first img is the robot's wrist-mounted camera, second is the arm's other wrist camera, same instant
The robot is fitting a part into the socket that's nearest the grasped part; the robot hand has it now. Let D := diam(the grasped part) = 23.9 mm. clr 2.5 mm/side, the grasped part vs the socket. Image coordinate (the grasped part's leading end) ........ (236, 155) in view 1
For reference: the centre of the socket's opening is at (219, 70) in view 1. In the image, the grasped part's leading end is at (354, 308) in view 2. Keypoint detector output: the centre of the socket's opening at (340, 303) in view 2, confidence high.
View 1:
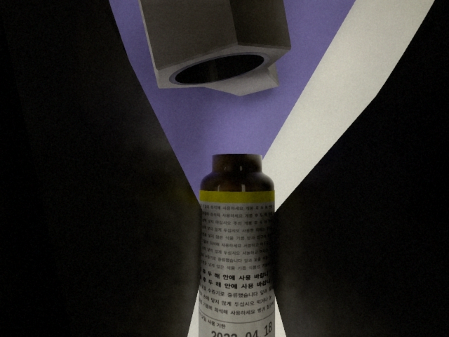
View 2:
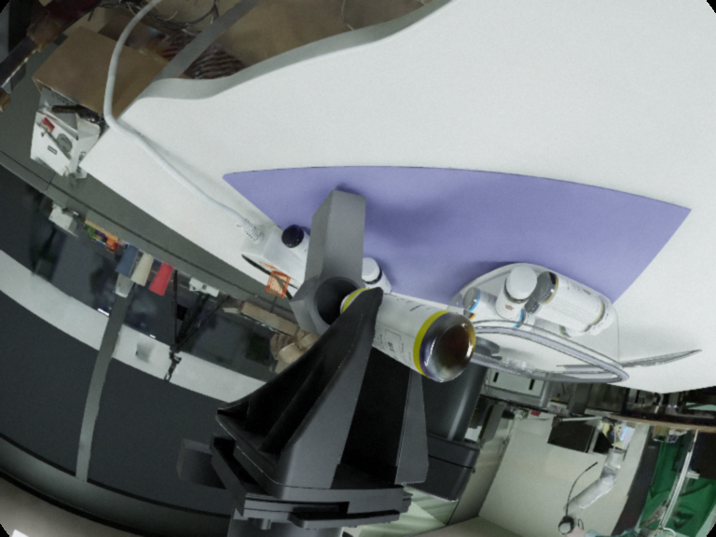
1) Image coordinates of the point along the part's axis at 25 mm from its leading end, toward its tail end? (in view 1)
(236, 234)

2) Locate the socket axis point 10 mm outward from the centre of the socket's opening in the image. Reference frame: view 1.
(225, 102)

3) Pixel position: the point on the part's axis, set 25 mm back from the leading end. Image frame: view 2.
(380, 319)

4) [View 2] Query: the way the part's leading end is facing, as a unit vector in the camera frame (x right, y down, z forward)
[-0.47, -0.09, 0.88]

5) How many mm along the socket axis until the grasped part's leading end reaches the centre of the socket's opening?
27.7 mm

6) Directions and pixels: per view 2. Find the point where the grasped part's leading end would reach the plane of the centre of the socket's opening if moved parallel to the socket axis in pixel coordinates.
(338, 308)

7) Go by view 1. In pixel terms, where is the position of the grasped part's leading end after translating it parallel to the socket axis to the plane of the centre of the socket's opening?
(219, 68)

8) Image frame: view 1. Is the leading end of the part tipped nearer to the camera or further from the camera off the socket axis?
further

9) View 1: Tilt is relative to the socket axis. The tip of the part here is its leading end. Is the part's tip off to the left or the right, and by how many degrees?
The right, 11.6°

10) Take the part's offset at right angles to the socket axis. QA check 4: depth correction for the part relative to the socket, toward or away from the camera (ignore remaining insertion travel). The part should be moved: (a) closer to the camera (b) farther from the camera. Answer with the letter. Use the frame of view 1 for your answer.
b

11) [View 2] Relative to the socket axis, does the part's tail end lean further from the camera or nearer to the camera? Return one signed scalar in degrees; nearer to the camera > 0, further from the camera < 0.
-7.1

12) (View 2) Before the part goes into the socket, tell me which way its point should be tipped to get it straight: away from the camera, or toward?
Away
